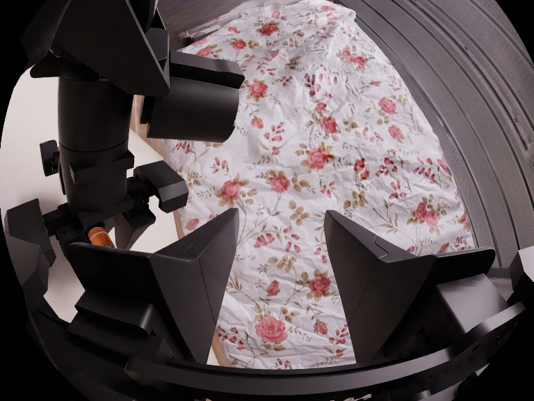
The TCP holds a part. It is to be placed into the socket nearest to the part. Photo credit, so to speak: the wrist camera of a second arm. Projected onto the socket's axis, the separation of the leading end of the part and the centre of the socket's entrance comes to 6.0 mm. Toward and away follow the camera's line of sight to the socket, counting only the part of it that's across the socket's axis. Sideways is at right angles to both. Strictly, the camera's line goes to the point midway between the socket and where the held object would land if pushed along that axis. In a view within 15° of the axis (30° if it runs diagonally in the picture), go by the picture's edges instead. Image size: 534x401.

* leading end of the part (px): x=95, y=233
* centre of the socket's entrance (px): x=95, y=228
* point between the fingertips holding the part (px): x=109, y=262
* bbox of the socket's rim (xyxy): [85, 221, 105, 236]
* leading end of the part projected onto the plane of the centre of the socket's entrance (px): x=93, y=229
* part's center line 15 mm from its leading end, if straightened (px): x=100, y=242
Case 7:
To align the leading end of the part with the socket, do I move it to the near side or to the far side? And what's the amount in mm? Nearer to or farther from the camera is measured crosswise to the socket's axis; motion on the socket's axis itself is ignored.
Can't tell exactly from this view: probably between 4.0 mm to the near side and 6.0 mm to the far side. A closer look or another angle would help.
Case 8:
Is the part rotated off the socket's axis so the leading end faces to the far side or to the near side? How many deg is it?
far side, 6°
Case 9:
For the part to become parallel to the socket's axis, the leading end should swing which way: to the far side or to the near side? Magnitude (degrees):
near side, 6°
